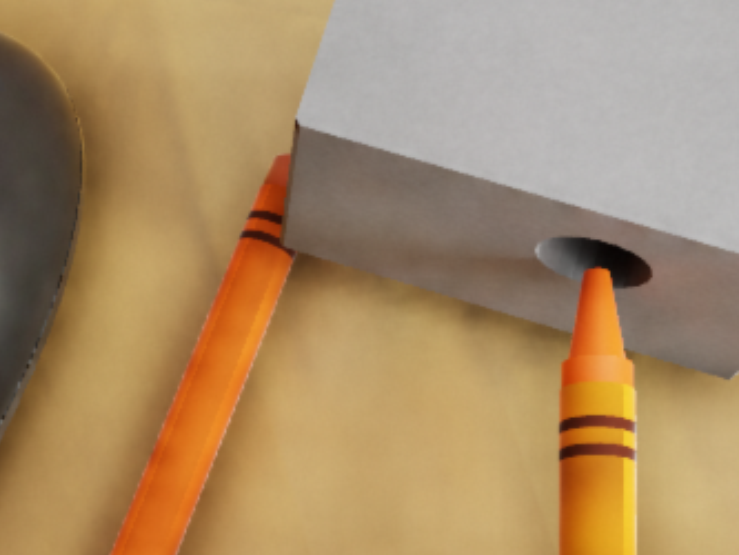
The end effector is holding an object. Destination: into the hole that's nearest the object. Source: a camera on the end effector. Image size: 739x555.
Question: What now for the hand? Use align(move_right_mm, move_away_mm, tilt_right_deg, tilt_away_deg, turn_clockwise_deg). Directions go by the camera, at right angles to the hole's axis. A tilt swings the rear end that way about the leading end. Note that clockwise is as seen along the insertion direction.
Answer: align(-0.5, -1.5, -14, -2, 0)
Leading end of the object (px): [596, 269]
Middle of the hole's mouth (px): [593, 262]
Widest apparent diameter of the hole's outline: 120 px
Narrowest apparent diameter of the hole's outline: 45 px
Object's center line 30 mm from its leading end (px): [597, 537]
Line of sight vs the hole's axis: 67°
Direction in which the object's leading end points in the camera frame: [0.06, -0.96, 0.26]
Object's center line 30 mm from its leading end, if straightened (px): [527, 524]
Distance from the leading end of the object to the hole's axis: 1.5 mm
